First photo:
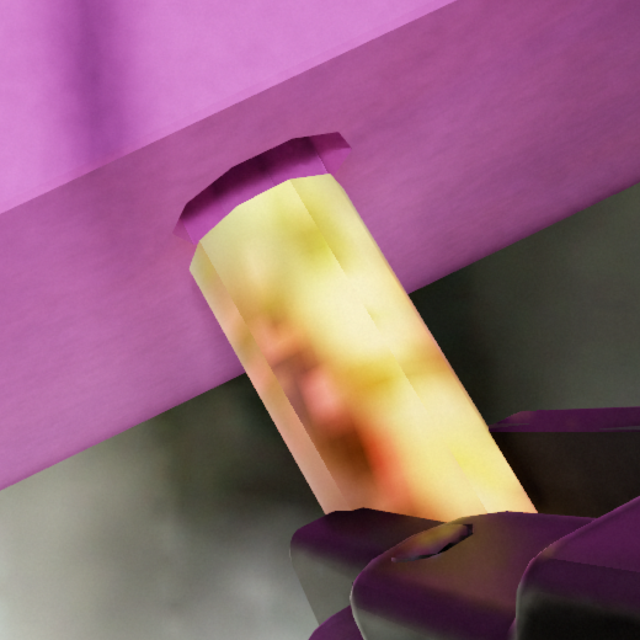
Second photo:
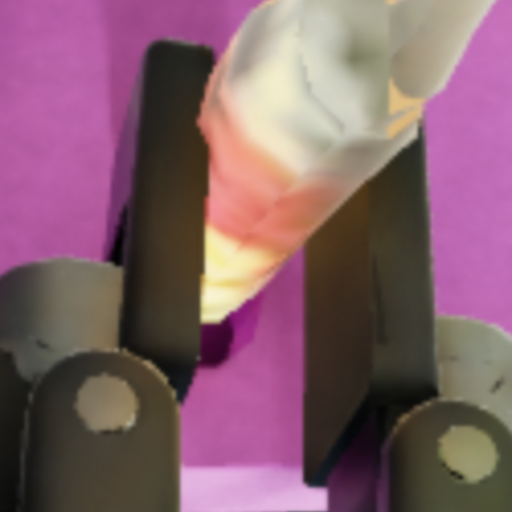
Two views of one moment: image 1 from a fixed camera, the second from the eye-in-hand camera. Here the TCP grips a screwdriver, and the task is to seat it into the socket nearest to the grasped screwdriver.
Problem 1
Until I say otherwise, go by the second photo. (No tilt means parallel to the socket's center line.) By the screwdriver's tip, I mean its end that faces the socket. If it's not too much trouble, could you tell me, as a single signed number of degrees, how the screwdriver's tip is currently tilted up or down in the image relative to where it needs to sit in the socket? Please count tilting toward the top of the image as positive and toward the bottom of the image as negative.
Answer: +4°
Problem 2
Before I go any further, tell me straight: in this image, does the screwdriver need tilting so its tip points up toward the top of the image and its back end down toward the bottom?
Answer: No
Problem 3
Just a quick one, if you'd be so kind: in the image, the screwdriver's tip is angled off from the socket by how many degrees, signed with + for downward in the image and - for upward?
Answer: -4°
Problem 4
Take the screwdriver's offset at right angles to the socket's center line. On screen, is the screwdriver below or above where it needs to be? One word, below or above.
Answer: above
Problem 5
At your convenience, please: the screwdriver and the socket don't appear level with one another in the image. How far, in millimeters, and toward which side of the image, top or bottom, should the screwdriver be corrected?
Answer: Toward the bottom, 4.6 mm
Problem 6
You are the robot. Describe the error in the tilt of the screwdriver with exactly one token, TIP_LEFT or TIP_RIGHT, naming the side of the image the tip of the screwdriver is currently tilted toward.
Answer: TIP_RIGHT
